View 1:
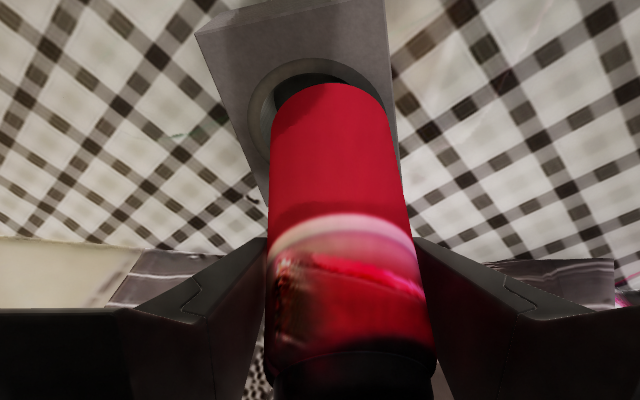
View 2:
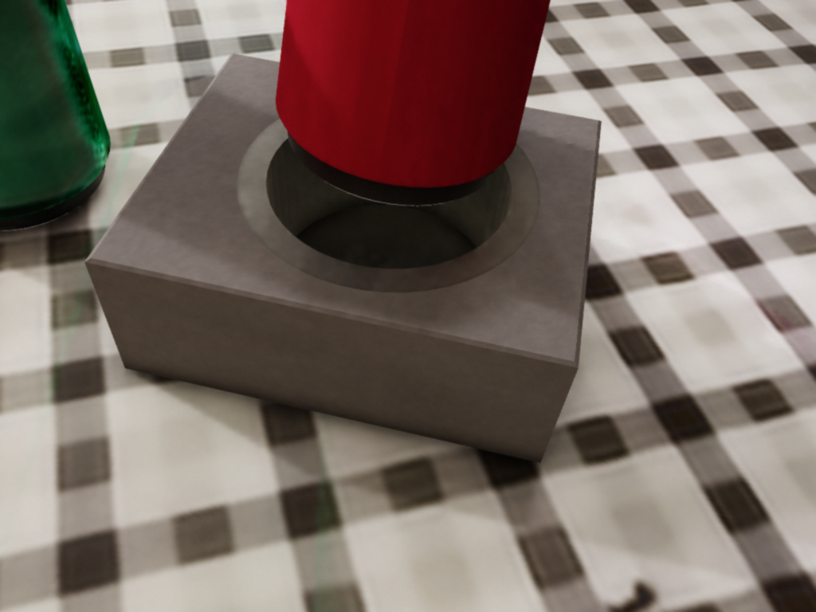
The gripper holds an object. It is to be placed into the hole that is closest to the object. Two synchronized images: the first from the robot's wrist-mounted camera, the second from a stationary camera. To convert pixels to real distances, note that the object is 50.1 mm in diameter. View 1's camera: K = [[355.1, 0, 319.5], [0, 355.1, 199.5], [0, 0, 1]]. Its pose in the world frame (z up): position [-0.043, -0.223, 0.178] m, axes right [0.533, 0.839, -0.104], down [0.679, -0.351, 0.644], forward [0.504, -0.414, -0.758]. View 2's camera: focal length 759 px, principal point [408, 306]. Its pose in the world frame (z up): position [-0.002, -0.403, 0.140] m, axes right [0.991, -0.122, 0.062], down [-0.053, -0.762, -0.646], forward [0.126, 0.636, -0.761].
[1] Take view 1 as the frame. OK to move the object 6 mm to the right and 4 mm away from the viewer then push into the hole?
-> No. That move goes the wrong way. Swing the object's back end 8 deg to the left, pivoting on its leading end. Shift the object 6 mm to the left and 4 mm away from the viewer. Then slide it straight in.
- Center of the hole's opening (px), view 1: [316, 129]
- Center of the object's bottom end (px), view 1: [329, 129]
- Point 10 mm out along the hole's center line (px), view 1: [313, 140]
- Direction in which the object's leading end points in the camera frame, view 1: [-0.03, -0.69, 0.73]
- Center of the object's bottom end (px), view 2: [392, 144]
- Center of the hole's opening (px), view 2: [390, 179]
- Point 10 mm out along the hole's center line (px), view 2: [392, 141]
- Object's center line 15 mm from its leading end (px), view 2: [404, 80]
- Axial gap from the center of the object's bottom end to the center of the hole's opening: 4 mm
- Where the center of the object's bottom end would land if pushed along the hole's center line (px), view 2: [392, 158]
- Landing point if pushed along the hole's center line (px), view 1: [330, 124]
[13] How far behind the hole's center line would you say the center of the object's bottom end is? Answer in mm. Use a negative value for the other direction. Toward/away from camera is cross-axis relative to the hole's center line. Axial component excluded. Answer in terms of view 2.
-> 7
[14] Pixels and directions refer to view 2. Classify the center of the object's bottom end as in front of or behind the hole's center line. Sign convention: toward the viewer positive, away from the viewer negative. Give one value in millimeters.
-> -7
